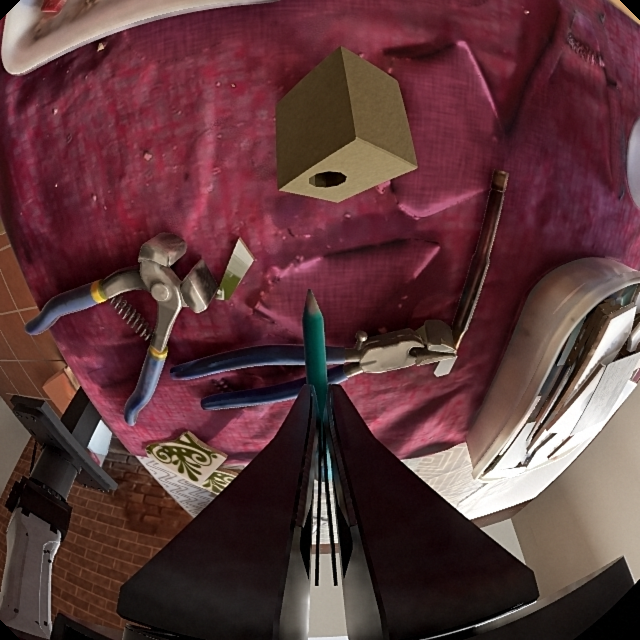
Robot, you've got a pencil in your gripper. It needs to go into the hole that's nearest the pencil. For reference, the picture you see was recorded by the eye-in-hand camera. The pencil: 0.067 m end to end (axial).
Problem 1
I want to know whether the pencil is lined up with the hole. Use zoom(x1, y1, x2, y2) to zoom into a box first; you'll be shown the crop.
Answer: zoom(190, 140, 450, 400)
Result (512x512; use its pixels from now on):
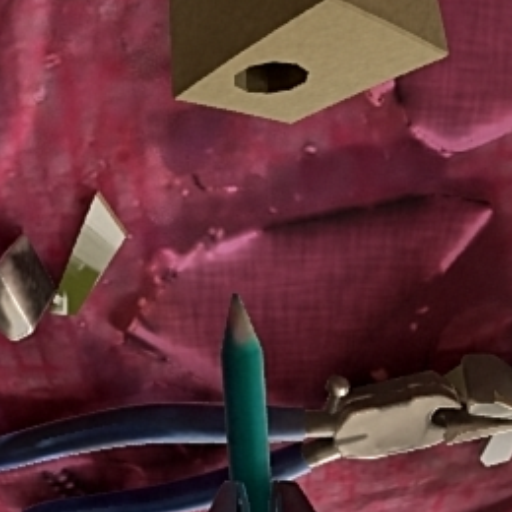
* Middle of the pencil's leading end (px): (235, 293)
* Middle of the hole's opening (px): (271, 78)
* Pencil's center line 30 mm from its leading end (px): (248, 475)
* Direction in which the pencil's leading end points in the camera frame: [-0.07, -1.00, -0.07]
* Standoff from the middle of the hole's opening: 34.2 mm
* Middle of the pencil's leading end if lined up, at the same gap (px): (288, 286)
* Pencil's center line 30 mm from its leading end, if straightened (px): (249, 477)
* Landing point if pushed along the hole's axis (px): (221, 96)

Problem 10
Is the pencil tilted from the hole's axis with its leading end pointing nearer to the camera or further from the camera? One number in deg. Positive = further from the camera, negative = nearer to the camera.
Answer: -3

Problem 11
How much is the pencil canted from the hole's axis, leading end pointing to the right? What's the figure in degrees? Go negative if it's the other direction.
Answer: 0

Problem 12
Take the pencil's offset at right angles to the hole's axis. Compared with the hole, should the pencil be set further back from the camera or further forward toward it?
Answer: Further forward

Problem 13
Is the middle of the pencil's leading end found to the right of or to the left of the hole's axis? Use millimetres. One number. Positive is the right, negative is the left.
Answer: -8.3
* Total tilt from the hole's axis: 3°
